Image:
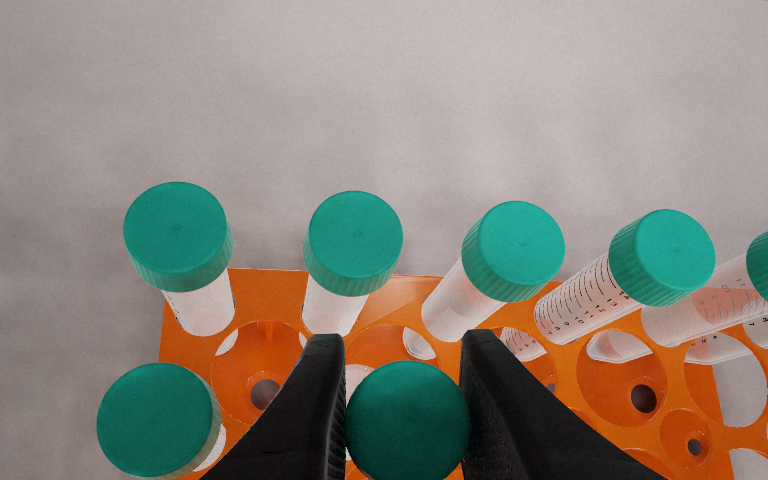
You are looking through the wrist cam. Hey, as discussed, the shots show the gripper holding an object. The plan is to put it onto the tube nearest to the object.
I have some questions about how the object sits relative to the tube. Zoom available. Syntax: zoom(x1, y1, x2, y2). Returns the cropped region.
zoom(250, 210, 520, 480)
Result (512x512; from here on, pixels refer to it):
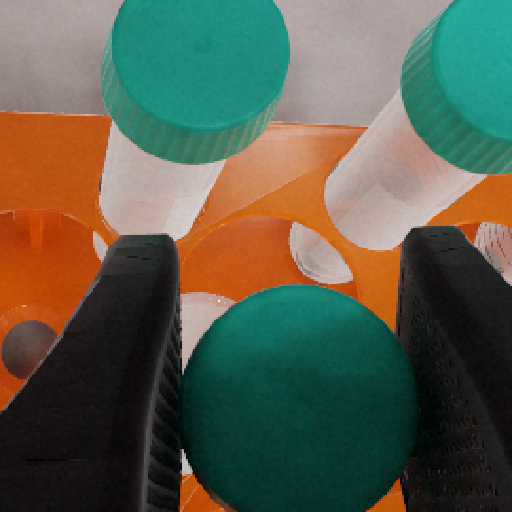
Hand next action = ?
Swing the object's rear end 8.3° right and 2.6° toward the top of the picture, pivoting on its leading end. Shift the object 7.5 mm left and 4.0 mm toward the top of the picture. Then slide it straight on.
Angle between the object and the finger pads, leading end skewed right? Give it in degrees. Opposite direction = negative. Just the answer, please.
-0.1
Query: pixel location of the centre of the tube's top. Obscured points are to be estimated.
(199, 375)
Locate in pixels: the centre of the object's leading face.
(294, 409)
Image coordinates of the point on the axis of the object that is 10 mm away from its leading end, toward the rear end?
(300, 404)
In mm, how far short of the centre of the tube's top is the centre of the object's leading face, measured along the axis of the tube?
Hard to tell from nearly end-on: roughly 6 to 19 mm. A look from the side would help.
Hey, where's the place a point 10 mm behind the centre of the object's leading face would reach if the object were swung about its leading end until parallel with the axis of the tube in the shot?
(317, 398)
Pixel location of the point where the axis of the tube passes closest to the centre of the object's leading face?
(212, 362)
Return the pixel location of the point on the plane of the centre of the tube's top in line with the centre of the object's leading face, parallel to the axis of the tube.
(274, 418)
